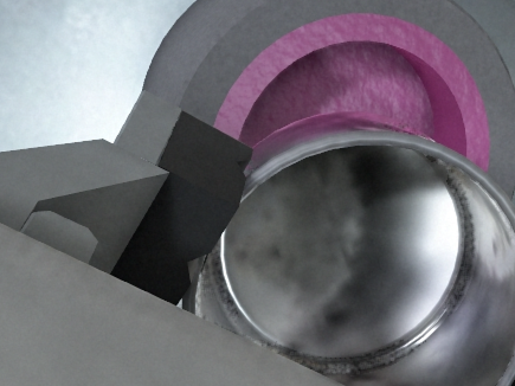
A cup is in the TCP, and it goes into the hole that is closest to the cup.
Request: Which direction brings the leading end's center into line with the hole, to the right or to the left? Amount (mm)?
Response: 11.1 mm right
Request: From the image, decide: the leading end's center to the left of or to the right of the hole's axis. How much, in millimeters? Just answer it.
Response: 11.1 mm left
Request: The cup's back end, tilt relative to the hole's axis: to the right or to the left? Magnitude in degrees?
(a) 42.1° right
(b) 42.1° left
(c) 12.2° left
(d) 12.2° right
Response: c
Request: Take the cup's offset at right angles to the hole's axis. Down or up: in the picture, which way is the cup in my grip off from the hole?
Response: down
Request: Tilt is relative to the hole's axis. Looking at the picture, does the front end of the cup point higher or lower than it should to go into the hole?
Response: lower
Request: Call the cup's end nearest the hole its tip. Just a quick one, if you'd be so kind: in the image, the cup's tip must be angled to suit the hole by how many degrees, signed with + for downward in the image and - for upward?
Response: -1.7°
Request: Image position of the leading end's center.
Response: (344, 243)
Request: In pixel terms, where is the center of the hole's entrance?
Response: (356, 162)
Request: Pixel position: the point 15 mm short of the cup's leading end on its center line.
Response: (357, 281)
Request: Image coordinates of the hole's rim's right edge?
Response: (466, 150)
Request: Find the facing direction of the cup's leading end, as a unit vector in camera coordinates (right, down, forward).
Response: [-0.17, -0.17, 0.97]
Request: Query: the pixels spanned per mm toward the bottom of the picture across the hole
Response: 5.6
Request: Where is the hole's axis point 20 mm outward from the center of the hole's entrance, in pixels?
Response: (399, 195)
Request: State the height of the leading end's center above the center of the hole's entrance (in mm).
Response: 26.4
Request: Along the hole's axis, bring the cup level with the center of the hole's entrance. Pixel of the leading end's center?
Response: (293, 191)
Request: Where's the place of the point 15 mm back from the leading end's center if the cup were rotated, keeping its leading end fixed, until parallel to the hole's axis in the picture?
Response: (381, 282)
